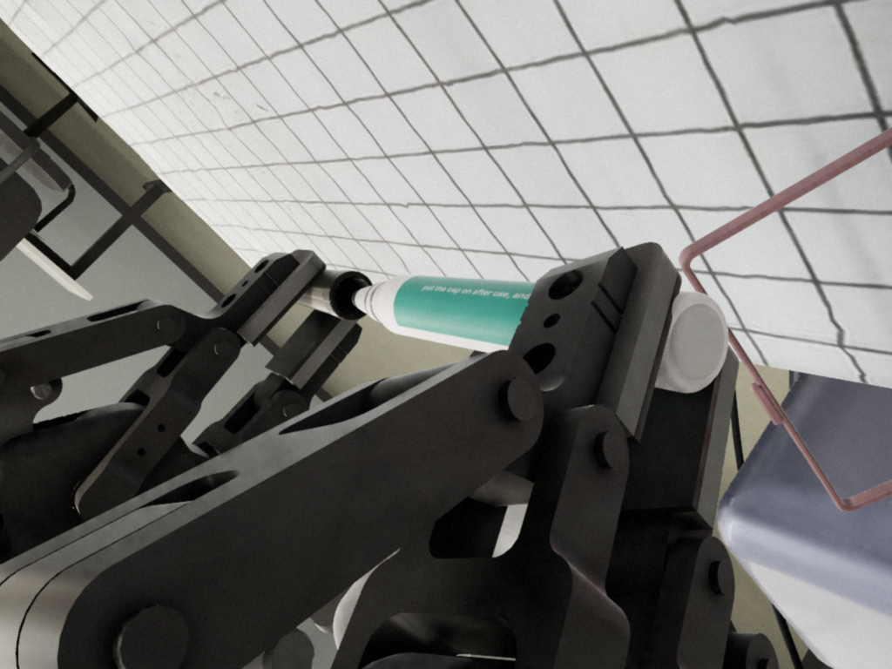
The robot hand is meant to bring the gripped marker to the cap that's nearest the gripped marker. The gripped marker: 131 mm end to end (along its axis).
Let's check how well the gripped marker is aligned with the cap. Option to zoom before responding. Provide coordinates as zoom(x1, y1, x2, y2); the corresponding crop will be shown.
zoom(250, 230, 430, 410)
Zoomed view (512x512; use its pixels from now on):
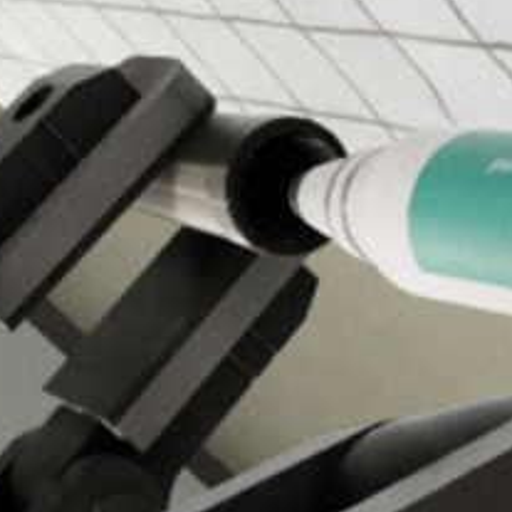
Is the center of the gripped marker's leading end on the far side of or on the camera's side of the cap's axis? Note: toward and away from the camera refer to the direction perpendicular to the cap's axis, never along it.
camera's side
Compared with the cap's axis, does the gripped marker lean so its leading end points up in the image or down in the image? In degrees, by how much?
down, 2°
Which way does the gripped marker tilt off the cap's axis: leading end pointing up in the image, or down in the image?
down
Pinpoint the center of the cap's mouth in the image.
(293, 187)
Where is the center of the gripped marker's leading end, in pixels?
(294, 193)
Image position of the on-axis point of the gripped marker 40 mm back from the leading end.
(481, 217)
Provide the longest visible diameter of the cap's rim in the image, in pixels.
113 px
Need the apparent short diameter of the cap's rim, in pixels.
102 px
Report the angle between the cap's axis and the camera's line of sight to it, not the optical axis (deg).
26°
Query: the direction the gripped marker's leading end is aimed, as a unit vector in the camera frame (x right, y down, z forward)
[-0.52, -0.09, 0.85]
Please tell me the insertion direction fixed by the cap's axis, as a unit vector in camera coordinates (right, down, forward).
[-0.52, -0.12, 0.84]
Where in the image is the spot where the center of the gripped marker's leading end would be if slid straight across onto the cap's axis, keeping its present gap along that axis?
(360, 200)
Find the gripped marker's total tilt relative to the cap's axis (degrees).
2°
